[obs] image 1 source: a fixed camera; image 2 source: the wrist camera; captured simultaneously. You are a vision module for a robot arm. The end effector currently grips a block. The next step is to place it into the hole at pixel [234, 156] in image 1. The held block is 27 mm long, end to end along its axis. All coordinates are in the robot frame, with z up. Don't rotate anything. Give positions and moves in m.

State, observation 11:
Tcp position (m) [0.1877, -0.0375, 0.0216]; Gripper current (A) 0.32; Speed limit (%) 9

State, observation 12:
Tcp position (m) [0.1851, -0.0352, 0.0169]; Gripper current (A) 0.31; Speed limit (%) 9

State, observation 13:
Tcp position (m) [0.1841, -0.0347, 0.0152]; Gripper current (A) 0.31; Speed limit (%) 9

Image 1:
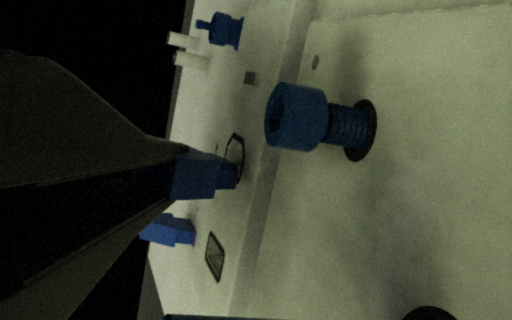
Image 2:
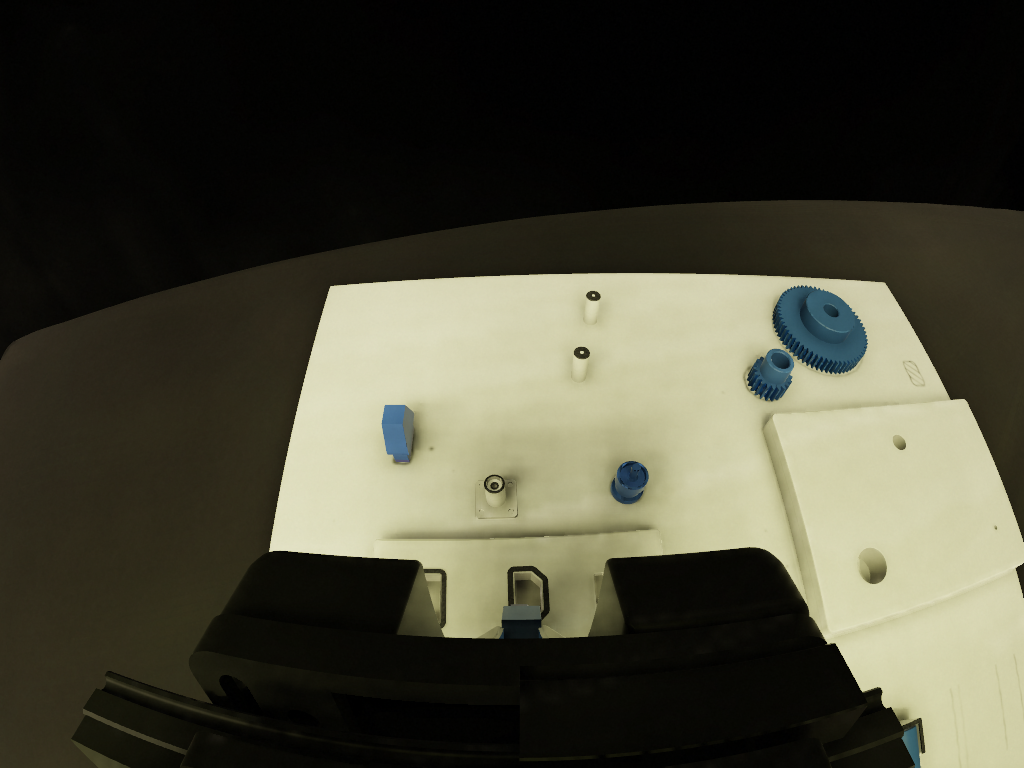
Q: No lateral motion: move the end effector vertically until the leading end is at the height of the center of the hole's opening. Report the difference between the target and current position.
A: [0.0000, 0.0000, -0.0073]

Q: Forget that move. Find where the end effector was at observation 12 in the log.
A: [0.1851, -0.0352, 0.0169]
